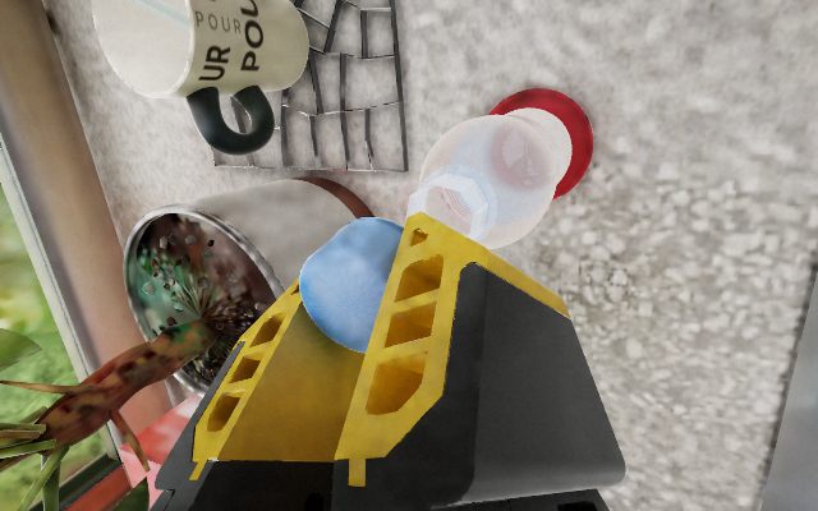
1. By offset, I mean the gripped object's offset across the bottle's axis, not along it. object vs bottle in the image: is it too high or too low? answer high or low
low
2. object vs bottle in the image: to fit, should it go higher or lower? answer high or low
high
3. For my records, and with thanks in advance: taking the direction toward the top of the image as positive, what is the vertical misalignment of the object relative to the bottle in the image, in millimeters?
-5.7 mm
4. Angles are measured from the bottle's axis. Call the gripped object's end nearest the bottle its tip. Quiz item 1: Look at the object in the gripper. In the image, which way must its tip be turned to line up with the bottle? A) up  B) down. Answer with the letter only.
B
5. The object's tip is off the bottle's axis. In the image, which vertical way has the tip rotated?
Up
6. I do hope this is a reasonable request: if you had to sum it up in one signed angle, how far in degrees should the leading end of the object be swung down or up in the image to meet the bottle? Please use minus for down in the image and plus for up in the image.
-9°
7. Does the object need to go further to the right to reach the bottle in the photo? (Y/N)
Y
